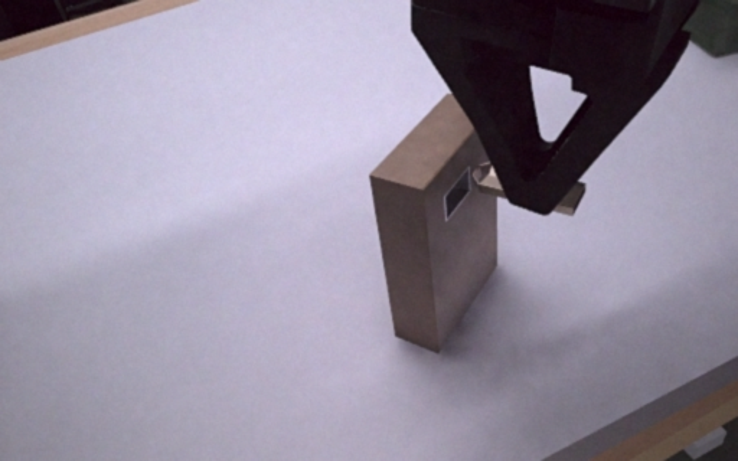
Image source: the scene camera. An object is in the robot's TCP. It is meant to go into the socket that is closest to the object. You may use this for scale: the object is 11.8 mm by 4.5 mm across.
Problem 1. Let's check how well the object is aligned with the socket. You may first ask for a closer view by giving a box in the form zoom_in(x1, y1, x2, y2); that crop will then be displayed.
zoom_in(420, 70, 640, 290)
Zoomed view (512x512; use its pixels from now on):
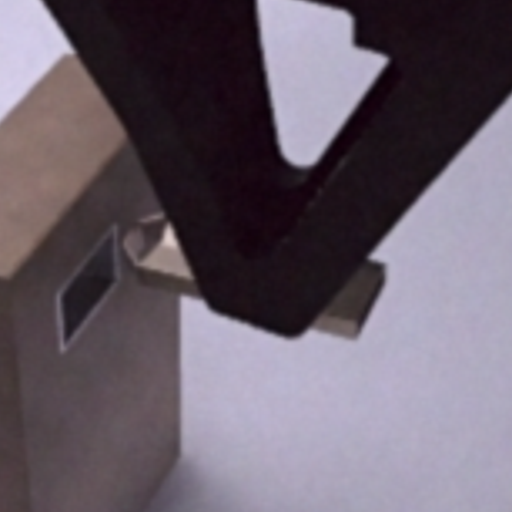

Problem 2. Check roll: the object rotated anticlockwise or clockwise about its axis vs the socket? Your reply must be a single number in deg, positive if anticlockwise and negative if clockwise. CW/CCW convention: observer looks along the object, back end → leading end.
11

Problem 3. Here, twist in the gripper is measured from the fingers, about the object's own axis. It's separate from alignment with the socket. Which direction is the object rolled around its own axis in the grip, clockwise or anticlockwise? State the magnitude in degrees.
Anticlockwise, 10°

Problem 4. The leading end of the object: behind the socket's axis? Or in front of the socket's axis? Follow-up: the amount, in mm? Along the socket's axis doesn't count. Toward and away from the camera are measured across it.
Behind, 3.9 mm

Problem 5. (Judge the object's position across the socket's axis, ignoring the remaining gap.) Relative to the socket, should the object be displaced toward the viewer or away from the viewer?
Toward the viewer

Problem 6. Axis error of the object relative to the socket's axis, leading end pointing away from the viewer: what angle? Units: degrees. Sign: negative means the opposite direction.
1

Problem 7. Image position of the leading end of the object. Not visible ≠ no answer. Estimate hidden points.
(130, 242)

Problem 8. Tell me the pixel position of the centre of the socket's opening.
(89, 287)

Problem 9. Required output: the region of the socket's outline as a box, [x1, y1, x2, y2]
[59, 227, 116, 348]

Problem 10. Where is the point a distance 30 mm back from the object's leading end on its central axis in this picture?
(320, 289)

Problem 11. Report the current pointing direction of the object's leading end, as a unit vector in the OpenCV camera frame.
[-0.83, -0.27, 0.49]

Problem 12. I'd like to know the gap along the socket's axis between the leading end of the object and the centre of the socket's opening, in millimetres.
3.0 mm

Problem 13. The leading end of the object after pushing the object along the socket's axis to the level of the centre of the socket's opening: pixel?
(112, 237)

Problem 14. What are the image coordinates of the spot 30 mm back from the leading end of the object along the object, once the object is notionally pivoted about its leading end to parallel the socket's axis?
(320, 290)
